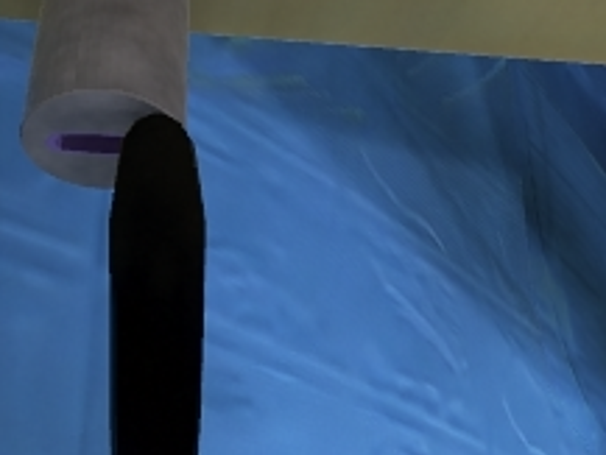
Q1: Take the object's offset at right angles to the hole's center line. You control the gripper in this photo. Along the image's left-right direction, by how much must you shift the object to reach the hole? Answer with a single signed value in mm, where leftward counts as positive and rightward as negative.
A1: +8.8 mm
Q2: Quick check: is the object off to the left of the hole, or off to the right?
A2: It's off to the right.
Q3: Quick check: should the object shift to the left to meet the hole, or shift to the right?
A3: It should shift to the left.
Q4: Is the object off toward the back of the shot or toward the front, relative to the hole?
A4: Toward the front
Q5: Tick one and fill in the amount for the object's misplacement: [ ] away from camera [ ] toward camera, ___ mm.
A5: Toward camera, 9.6 mm
